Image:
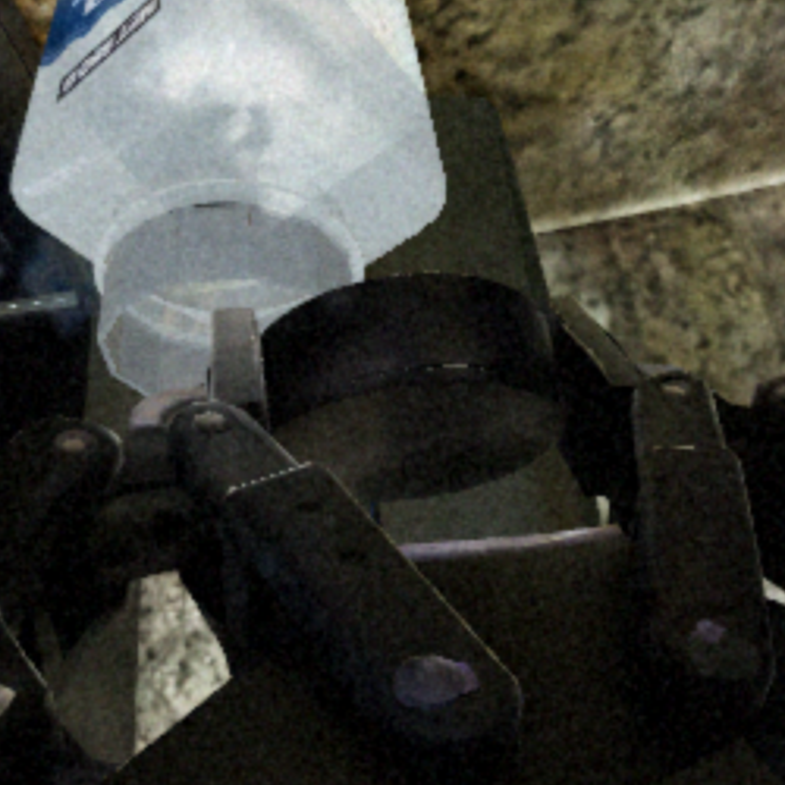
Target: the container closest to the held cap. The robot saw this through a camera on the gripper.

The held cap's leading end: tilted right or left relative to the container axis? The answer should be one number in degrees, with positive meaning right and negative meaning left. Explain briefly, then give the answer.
Leading end at (400, 355)
10 mm back along its center line: (406, 404)
If it were straight, that would be at (406, 403)
The difference has a component of 0.4 px right
At about 5.63 px/mm, that's 0.4 / 5.63 = 0.1 mm
Its tail end leans asin(0.1 / 10) = 1° that way, so its leading end points left
So: -1
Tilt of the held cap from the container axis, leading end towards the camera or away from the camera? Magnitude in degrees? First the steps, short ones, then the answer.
If it were straight, the held cap would be seen about 58° from end-on
It's seen about 63° from end-on
Its tail end leans 63 - 58 = 5° away from the camera, so its leading end points towards the camera
So: Towards, 5 degrees
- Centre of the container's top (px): (228, 352)
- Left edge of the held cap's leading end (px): (248, 366)
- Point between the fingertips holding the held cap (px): (392, 343)
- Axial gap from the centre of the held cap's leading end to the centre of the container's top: 5.4 mm
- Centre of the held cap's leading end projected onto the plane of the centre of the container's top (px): (397, 330)
